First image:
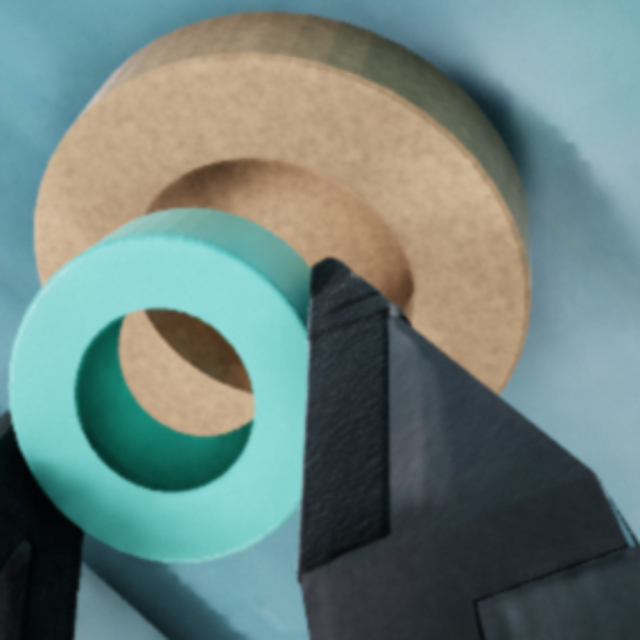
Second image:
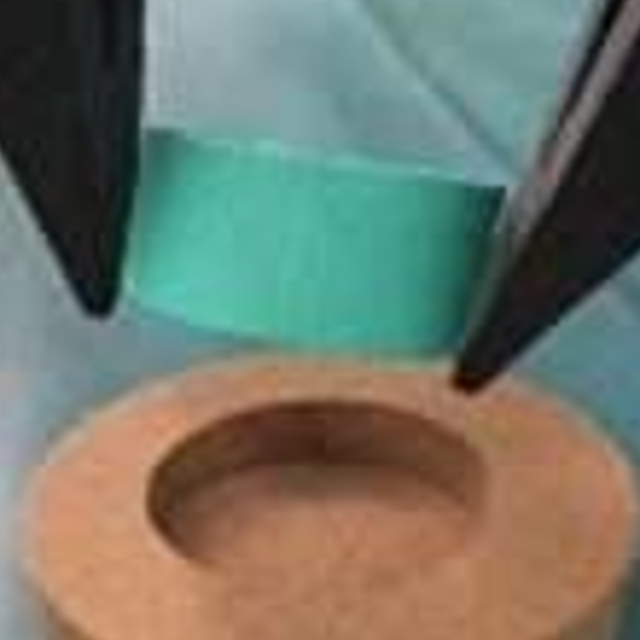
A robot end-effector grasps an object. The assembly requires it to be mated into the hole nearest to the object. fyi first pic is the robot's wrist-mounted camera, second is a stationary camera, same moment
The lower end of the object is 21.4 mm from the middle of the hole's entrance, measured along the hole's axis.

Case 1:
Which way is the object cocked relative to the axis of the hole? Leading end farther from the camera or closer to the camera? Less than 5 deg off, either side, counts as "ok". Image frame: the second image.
Closer
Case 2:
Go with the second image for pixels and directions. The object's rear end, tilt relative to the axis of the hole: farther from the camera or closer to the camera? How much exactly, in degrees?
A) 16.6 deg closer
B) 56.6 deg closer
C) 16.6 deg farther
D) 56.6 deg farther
C
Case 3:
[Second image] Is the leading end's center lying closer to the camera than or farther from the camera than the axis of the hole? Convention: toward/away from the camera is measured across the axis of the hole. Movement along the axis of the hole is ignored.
Farther
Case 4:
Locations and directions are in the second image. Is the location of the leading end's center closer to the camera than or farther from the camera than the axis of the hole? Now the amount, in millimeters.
5.5 mm farther
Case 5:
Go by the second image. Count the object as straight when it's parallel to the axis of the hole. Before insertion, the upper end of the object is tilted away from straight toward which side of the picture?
Right
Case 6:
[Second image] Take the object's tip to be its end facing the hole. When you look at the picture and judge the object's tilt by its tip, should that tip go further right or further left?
The tip should go further right.
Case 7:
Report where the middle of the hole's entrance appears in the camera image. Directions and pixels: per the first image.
[269, 284]
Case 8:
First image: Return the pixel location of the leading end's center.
[197, 354]
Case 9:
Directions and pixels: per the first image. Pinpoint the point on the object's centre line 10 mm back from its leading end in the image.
[180, 377]
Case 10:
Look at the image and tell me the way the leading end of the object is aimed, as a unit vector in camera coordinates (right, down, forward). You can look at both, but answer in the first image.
[0.22, -0.04, 0.98]
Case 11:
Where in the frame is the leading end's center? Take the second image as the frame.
[287, 318]
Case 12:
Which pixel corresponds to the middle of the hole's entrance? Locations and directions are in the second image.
[313, 483]
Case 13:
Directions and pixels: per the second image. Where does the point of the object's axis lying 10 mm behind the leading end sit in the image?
[306, 235]
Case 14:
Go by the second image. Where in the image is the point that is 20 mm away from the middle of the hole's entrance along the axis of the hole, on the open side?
[314, 346]
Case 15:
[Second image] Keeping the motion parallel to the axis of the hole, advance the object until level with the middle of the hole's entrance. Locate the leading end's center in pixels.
[288, 462]
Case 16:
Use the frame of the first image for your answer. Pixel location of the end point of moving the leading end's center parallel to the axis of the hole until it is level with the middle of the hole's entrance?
[232, 268]
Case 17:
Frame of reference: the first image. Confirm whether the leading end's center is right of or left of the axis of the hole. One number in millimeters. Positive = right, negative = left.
-6.4
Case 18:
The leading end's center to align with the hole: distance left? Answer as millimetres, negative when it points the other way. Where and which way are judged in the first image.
-6.4
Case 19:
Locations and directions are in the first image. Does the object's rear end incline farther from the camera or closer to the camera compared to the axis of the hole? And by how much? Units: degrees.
20.8 deg closer
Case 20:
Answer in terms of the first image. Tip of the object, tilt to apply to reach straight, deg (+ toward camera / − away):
20.8°
